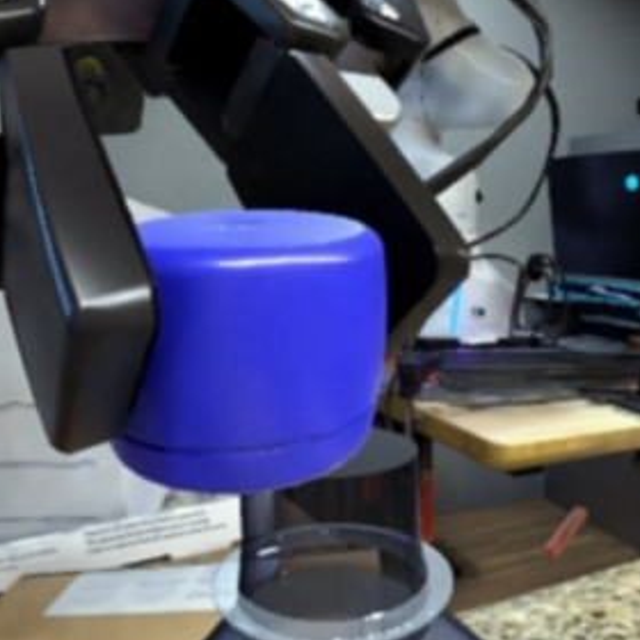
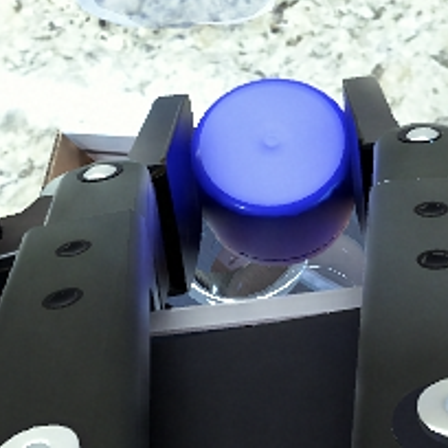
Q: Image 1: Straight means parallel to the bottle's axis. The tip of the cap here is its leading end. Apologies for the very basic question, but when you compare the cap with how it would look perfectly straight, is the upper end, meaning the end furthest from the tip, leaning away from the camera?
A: No
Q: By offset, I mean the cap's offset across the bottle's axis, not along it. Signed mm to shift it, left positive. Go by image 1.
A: -10.3 mm
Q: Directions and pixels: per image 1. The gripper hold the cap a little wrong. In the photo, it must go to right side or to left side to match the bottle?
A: Right side
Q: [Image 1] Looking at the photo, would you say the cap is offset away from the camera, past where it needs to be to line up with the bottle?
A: No
